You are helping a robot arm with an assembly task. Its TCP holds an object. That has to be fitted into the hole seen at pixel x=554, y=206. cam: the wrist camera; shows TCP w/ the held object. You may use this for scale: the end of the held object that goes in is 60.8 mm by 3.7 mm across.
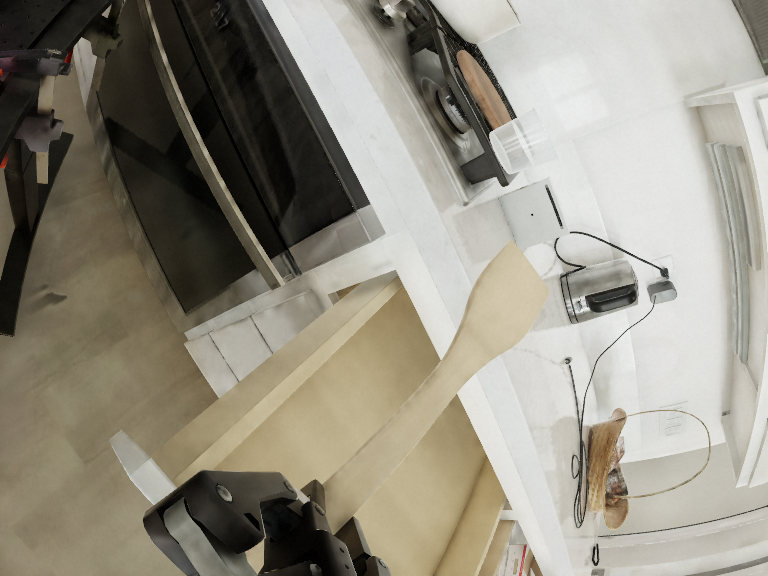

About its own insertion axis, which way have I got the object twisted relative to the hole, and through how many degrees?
Counterclockwise, through 15.9 degrees.

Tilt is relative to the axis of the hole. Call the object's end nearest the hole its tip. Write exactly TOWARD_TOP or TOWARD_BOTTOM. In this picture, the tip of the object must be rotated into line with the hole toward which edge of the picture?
TOWARD_BOTTOM

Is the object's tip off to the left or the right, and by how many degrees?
The right, 11.9°

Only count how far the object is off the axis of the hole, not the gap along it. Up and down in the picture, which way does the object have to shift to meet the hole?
Up

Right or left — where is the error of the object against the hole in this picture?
Left

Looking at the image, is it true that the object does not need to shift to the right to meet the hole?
No
